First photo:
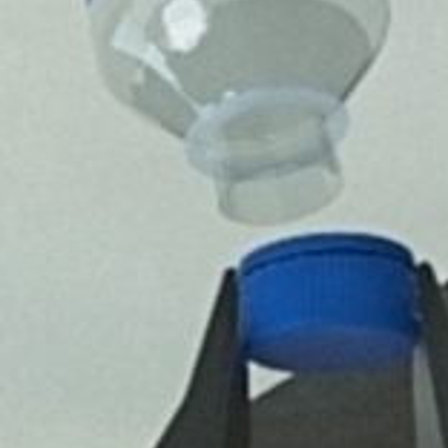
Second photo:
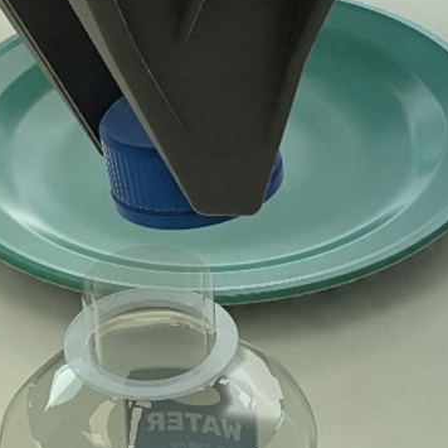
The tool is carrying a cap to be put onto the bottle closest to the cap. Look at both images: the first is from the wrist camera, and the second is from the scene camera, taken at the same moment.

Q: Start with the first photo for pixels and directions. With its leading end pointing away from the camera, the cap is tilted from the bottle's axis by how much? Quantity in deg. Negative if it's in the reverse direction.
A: -3
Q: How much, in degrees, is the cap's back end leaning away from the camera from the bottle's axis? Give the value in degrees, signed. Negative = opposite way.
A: 3
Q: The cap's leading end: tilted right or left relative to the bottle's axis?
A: Right
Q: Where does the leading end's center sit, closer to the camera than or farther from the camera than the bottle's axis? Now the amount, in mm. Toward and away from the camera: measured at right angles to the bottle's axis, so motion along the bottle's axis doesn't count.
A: 8.8 mm closer
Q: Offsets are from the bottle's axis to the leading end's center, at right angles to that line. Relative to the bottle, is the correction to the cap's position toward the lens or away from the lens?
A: Away from the lens
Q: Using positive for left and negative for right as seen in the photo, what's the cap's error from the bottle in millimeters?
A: -4.6 mm
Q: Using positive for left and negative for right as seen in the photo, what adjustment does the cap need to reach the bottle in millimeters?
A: +4.6 mm
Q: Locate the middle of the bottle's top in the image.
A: (281, 194)
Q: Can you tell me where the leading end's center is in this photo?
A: (325, 265)
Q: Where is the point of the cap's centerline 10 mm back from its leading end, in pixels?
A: (329, 322)
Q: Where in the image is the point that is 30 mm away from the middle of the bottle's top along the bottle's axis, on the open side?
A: (317, 344)
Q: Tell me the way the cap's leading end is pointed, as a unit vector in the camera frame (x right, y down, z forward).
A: [-0.05, -0.94, 0.33]
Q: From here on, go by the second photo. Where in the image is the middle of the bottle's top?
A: (147, 284)
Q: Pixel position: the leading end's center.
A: (198, 186)
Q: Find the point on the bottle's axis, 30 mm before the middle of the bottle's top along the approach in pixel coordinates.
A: (138, 144)
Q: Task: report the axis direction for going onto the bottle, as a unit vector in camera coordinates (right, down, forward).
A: [0.08, 0.80, 0.60]
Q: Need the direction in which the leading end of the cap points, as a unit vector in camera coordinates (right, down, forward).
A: [0.21, 0.85, 0.49]
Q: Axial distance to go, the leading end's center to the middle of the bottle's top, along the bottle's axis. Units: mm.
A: 19.9 mm
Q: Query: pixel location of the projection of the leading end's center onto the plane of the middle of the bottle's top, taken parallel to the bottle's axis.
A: (202, 278)
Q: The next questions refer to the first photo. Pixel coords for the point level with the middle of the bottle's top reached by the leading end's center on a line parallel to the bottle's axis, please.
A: (300, 165)
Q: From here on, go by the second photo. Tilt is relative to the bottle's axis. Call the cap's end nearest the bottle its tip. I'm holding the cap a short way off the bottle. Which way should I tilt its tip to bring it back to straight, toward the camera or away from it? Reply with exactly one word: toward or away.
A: away
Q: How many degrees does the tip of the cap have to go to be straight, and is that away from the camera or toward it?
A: 7°, away from the camera
